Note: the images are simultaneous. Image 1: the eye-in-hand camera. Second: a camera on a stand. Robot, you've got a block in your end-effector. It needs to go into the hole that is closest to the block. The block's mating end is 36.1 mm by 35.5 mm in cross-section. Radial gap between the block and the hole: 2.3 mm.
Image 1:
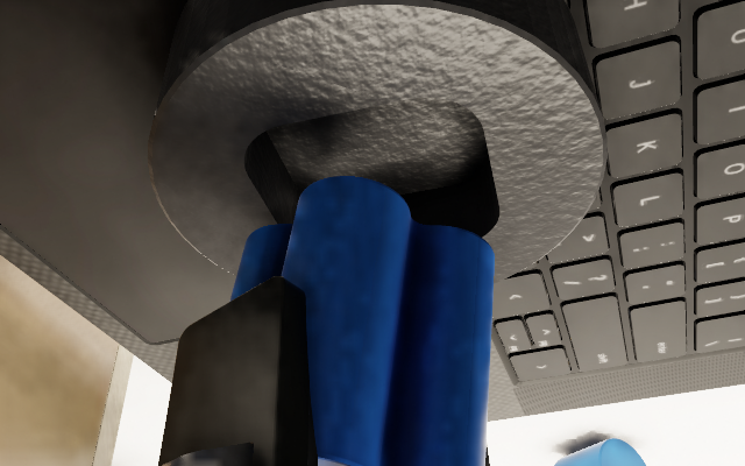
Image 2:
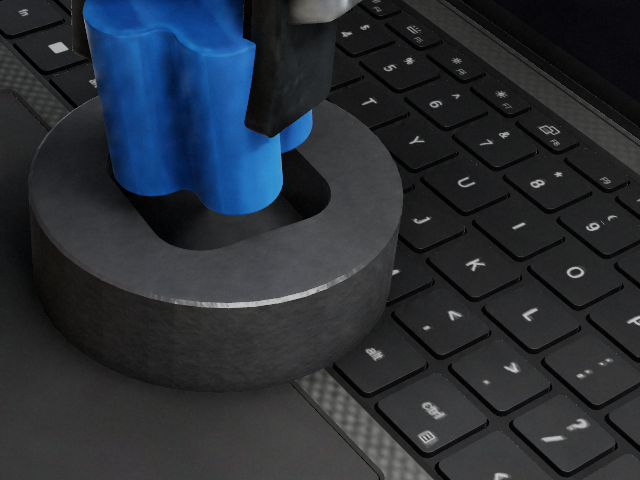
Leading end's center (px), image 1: (367, 252)
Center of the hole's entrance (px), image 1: (377, 192)
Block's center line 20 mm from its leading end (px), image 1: (350, 360)
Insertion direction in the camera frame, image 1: [-0.01, -0.80, 0.61]
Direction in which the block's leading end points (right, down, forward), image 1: [0.12, -0.83, 0.54]
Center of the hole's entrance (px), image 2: (218, 177)
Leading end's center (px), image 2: (214, 146)
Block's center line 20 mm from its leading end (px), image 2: (206, 71)
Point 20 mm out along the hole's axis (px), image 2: (221, 100)
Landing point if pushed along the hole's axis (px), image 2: (212, 187)
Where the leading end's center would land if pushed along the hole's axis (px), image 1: (366, 203)
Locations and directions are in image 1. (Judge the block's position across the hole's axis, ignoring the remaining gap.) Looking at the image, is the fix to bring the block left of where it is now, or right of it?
The fix is to bring it right.
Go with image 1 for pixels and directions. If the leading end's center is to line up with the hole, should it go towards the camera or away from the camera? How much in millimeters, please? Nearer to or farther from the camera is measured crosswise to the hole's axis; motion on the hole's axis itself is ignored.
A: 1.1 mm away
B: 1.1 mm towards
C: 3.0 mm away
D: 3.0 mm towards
D
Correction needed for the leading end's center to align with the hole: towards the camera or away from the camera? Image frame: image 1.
Towards
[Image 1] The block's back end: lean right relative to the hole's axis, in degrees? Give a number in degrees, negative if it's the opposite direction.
-8
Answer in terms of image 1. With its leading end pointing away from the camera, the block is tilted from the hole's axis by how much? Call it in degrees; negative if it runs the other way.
-4
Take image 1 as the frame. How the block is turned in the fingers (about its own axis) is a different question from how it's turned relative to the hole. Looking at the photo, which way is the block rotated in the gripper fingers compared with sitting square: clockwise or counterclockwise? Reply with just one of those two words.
counterclockwise
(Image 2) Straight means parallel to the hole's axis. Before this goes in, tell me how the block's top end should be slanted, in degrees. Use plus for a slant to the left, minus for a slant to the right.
-7°
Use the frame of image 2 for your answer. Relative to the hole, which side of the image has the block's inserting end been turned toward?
Right
